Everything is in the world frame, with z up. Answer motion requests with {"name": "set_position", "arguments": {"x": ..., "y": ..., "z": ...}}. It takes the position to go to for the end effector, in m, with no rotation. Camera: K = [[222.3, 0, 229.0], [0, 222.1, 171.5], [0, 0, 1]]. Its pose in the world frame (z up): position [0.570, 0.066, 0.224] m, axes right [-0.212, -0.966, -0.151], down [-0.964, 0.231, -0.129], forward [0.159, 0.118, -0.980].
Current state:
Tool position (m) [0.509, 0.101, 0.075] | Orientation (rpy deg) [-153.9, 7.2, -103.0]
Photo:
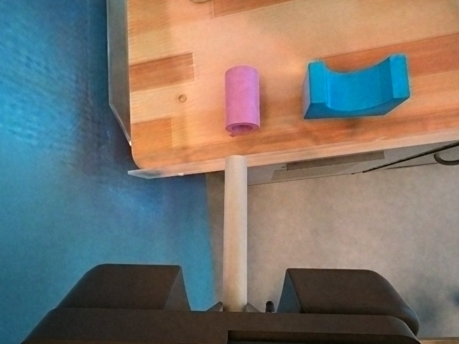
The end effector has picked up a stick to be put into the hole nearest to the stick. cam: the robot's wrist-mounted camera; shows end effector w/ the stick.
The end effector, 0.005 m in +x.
{"name": "set_position", "arguments": {"x": 0.514, "y": 0.101, "z": 0.075}}
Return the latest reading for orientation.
[-153.9, 7.2, -103.0]
